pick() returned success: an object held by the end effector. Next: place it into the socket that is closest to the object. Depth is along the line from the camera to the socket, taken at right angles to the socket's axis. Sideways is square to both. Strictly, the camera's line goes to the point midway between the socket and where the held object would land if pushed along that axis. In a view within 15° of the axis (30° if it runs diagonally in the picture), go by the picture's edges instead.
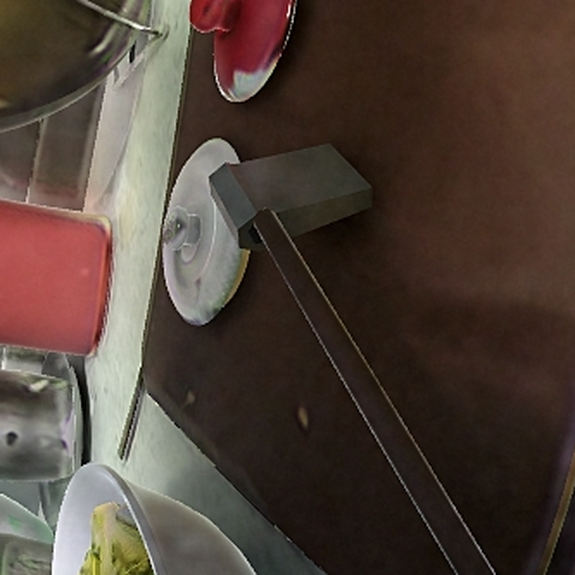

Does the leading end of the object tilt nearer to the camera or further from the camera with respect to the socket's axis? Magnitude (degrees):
Further, 3 degrees

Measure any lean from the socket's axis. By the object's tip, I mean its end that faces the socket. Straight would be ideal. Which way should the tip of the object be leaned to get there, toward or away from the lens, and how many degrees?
Toward the lens, 3°

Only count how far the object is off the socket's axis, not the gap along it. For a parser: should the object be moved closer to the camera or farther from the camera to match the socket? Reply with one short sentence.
It should be moved farther from the camera.
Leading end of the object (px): [261, 214]
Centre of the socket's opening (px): [259, 233]
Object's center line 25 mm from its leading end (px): [292, 267]
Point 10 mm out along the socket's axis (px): [271, 253]
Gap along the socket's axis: 1.6 mm
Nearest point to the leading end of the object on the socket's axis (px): [261, 236]
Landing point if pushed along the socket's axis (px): [259, 211]
